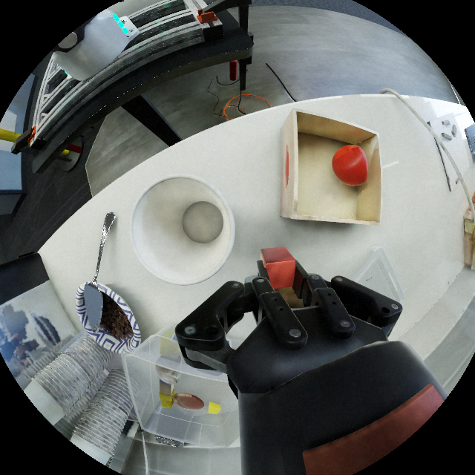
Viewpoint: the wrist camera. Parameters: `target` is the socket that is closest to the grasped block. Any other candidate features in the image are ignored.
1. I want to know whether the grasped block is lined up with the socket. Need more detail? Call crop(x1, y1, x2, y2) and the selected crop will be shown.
crop(210, 220, 340, 350)
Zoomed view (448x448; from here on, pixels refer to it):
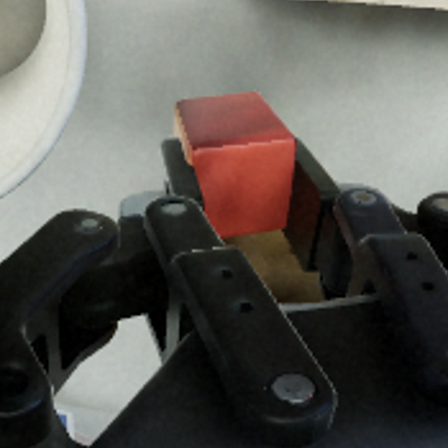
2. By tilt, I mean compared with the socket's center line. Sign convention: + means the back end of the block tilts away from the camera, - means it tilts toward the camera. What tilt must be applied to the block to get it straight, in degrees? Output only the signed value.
+8
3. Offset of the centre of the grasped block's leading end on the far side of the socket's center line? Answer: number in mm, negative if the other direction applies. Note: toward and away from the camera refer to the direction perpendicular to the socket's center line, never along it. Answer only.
-10.8
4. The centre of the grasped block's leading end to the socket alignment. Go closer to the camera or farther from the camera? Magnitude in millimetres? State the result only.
Farther, 10.8 mm
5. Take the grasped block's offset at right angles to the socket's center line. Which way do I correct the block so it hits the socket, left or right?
right
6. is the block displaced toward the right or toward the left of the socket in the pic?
toward the left
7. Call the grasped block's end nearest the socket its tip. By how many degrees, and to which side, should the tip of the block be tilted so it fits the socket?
3° to the left
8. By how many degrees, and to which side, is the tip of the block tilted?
3° to the right
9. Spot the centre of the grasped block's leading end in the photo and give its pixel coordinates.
(228, 206)
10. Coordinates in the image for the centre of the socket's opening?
(304, 235)
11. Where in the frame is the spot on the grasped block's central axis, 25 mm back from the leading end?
(230, 124)
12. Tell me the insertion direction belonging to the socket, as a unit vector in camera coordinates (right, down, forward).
[-0.02, 0.99, 0.16]
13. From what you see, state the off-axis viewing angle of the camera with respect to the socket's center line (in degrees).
66°
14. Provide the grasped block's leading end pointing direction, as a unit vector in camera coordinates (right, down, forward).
[0.06, 0.96, 0.27]
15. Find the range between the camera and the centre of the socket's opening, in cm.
19.3 cm
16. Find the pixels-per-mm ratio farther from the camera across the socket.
1.3
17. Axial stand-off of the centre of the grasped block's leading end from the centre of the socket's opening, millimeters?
11.4 mm
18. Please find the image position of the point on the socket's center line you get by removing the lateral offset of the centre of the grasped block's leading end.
(309, 200)
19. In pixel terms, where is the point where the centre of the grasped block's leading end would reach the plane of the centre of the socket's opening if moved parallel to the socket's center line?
(224, 242)
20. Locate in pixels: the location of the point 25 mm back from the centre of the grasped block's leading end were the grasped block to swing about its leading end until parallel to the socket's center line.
(235, 121)
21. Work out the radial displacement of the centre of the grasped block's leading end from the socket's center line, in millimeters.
25.6 mm
